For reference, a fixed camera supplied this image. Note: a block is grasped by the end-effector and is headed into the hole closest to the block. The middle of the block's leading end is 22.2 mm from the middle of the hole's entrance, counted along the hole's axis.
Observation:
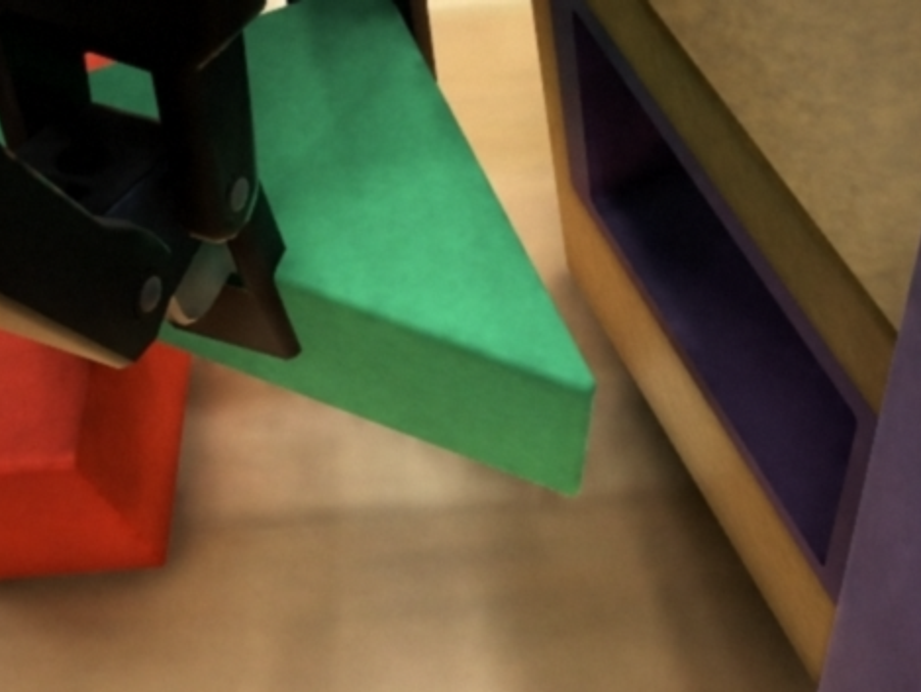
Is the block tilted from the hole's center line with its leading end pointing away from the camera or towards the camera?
away

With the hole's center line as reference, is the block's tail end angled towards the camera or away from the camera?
towards

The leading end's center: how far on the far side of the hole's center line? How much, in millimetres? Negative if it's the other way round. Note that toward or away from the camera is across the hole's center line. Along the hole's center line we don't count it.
19

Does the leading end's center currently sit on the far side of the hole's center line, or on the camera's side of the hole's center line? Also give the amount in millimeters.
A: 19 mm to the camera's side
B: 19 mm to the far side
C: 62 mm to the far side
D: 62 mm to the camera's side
B

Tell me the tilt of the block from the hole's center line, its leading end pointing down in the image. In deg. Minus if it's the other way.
1

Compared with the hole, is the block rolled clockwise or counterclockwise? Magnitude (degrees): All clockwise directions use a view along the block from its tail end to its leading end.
9° clockwise

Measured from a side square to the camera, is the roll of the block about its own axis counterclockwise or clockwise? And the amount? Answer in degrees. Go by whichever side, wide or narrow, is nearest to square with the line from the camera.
31° counterclockwise

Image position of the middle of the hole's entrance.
(696, 285)

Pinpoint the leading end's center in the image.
(485, 239)

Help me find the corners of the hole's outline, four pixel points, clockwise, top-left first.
(570, 4), (859, 416), (823, 569), (590, 201)

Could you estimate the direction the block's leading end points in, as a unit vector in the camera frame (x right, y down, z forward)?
[0.91, -0.38, 0.18]

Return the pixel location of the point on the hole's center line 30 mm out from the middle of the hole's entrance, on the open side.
(500, 369)

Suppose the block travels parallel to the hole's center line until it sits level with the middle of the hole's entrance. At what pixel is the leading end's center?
(618, 184)

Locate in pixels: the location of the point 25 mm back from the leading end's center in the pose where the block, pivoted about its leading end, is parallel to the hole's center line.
(331, 303)

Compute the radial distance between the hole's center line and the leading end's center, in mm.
26
